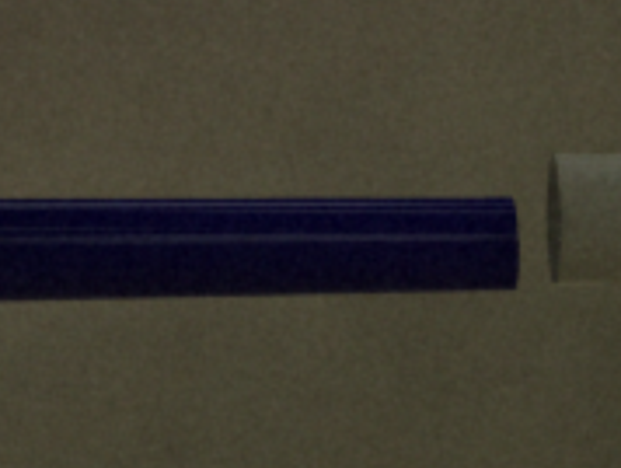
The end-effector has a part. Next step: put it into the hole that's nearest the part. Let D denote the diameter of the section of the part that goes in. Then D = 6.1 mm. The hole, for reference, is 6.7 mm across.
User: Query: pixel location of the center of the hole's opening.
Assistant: x=553, y=219

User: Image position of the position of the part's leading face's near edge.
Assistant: x=518, y=244

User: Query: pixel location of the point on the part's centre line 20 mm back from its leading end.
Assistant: x=190, y=248

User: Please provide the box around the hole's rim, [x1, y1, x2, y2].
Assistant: [547, 165, 560, 273]

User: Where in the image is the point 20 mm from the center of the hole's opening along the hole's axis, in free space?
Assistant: x=226, y=219

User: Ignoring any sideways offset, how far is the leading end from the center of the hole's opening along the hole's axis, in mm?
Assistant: 2 mm

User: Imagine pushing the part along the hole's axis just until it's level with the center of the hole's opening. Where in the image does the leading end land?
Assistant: x=548, y=244

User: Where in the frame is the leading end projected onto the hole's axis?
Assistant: x=518, y=219

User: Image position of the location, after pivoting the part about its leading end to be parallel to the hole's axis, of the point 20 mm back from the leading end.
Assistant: x=190, y=244

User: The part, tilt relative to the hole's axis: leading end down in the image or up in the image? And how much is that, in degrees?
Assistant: Up, 1 degree

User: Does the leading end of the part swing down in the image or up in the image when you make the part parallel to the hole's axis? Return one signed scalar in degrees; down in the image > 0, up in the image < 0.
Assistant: 1

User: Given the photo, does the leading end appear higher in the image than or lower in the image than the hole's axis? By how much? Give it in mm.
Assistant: Lower, 2 mm

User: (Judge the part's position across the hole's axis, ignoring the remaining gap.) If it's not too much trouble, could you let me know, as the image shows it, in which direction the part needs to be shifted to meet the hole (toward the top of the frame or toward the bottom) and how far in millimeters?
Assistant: Toward the top of the frame, 2 mm
